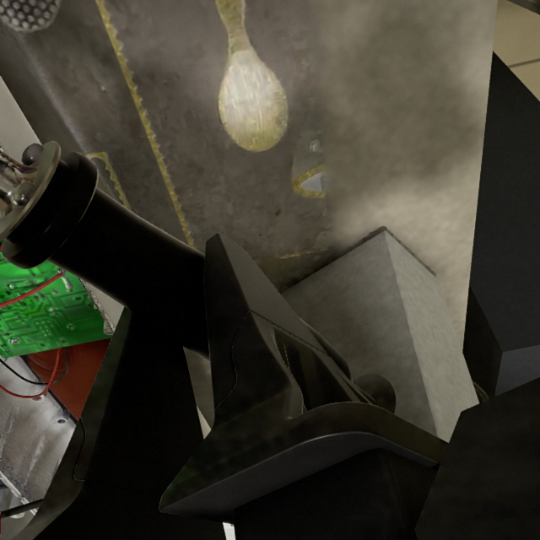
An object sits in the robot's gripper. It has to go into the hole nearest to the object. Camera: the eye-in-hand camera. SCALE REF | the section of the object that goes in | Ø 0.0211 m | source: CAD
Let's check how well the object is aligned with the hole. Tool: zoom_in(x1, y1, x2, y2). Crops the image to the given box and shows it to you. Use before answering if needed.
zoom_in(330, 310, 530, 510)
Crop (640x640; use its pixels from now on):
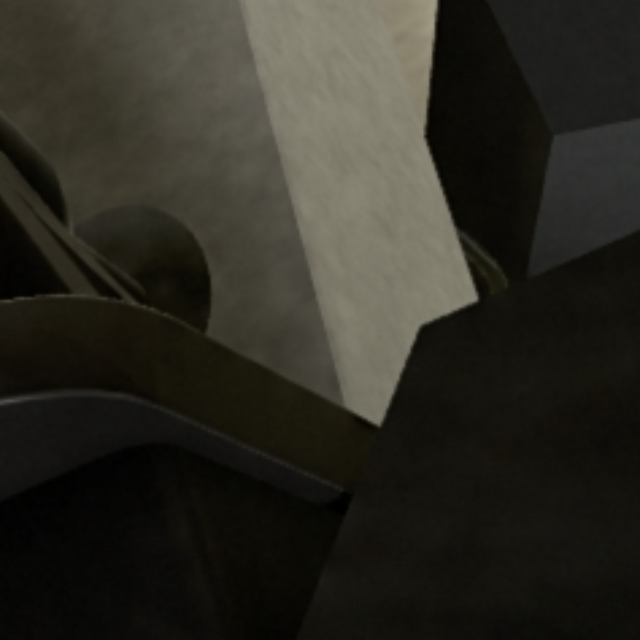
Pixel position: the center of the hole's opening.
(114, 311)
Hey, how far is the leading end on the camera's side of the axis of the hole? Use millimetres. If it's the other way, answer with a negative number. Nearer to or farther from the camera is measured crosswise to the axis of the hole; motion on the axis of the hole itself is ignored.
15.5
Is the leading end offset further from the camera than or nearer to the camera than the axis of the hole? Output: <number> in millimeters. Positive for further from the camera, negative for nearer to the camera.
-15.5
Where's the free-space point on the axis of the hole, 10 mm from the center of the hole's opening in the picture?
(65, 282)
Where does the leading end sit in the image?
(119, 311)
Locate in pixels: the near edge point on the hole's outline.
(195, 358)
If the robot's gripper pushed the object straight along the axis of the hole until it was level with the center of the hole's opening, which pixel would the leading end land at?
(209, 364)
